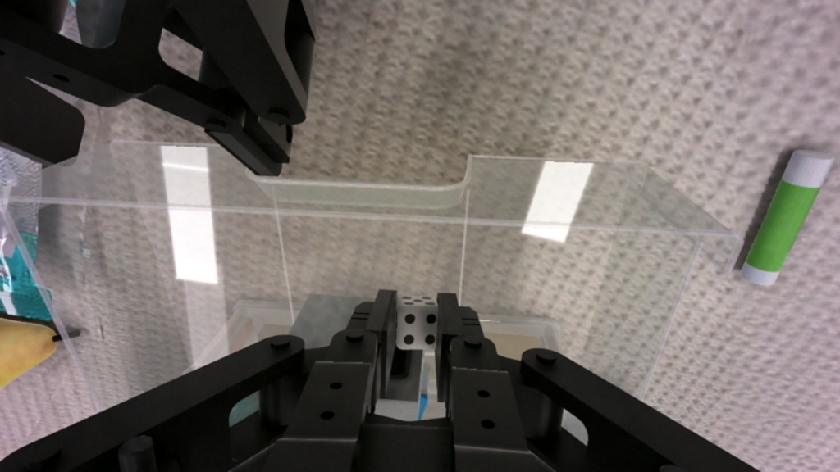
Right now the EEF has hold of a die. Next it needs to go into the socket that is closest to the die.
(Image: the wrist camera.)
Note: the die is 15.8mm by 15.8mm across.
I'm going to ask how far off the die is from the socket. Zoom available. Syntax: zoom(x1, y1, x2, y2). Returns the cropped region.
zoom(330, 270, 530, 470)
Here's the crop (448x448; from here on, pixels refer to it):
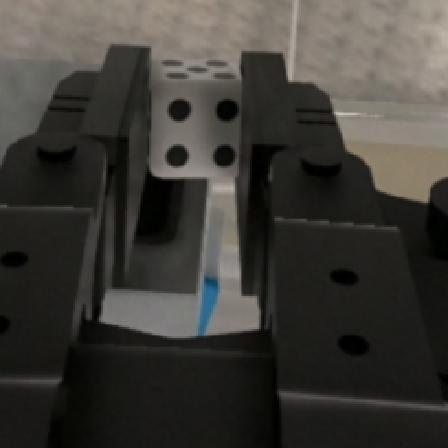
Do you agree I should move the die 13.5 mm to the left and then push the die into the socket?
No. Tilt the die's rear end 2° to the left and 21° nearer to the camera, pivoting on its leading end. Roll it 12° clockwise, as seen from its rear end. Then make that move, and slide it straight in.
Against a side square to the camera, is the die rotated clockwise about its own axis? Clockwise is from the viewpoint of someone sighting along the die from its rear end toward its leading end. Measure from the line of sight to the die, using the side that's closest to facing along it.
No
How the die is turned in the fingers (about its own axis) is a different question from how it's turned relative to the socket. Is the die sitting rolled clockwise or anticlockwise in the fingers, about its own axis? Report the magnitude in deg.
9° anticlockwise
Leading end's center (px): [192, 163]
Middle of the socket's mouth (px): [110, 185]
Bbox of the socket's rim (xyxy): [35, 140, 177, 237]
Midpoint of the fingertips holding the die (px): [192, 120]
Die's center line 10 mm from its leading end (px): [195, 104]
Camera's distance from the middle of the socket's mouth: 16.3 cm
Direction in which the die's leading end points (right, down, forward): [-0.05, 0.99, 0.12]
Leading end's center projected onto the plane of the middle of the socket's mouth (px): [191, 189]
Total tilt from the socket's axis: 21°
